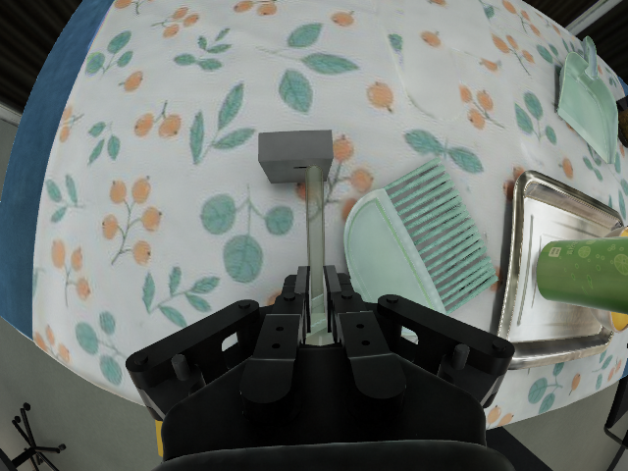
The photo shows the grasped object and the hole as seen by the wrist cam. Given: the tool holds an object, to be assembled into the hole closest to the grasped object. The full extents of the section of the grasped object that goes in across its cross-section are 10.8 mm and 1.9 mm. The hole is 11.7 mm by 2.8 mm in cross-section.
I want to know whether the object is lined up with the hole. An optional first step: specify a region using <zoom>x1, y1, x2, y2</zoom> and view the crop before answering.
<zoom>260, 150, 360, 250</zoom>
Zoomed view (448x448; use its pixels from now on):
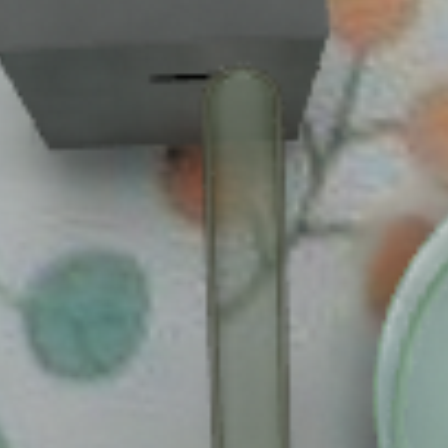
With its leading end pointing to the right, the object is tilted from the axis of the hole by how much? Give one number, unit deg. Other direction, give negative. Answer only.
1
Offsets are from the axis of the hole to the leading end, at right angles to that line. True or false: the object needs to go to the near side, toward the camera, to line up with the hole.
False
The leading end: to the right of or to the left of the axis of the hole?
Right
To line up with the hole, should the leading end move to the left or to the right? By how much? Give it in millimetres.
Left, 6 mm
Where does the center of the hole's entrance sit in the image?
(192, 77)
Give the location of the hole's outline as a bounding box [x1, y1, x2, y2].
[149, 73, 236, 81]
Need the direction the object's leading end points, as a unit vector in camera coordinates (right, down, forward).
[-0.03, -1.00, 0.02]
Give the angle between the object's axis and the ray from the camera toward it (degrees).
74°
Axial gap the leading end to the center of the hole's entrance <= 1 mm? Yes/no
Yes
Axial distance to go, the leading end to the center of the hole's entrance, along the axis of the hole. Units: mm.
0 mm
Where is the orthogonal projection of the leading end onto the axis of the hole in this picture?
(192, 77)
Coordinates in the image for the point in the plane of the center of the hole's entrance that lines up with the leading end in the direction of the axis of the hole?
(240, 65)
